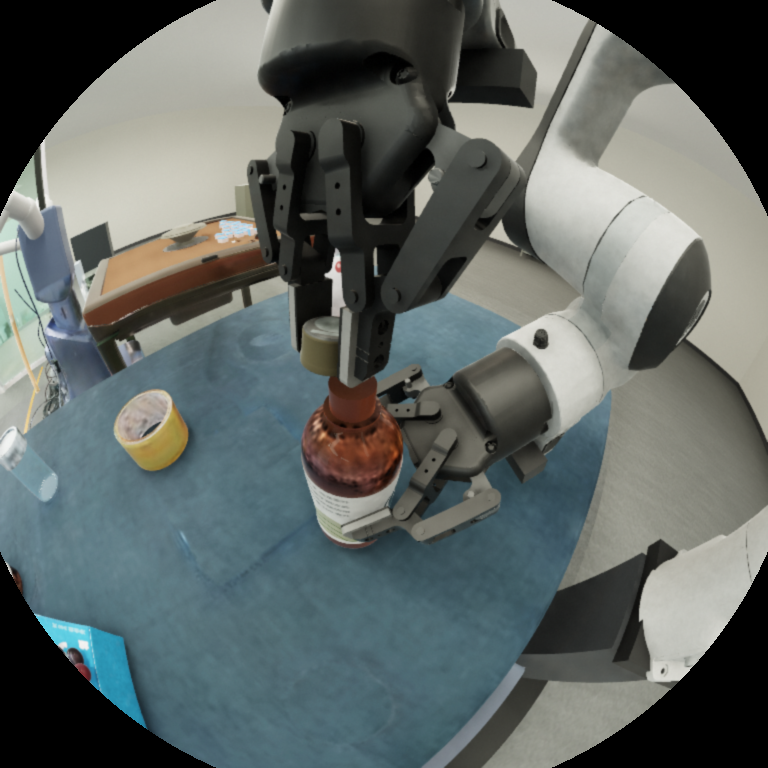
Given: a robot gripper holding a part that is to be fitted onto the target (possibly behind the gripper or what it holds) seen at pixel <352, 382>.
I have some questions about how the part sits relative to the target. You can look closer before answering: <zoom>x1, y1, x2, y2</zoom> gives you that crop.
<zoom>230, 280, 390, 440</zoom>
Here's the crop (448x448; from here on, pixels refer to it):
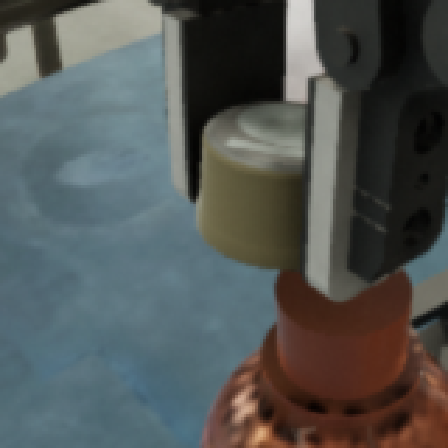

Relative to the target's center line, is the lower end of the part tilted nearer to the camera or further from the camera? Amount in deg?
Nearer, 6.8 degrees

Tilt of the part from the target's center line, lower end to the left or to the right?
Left

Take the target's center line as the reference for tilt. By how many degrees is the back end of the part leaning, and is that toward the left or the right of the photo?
4.9°, toward the right.

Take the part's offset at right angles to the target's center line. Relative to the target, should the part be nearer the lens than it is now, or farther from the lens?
Nearer

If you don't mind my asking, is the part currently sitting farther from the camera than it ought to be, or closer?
farther

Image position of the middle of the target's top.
(343,287)

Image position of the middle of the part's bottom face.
(282,222)

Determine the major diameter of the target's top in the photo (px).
137 px

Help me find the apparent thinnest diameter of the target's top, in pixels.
91 px

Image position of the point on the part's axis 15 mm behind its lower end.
(289,146)

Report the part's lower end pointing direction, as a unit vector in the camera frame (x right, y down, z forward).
[-0.16, 0.81, 0.56]

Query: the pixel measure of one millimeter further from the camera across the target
3.7

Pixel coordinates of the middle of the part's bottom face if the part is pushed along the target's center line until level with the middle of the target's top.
(284,266)

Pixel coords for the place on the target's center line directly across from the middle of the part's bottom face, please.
(344,243)

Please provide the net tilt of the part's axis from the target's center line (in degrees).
8.4 degrees
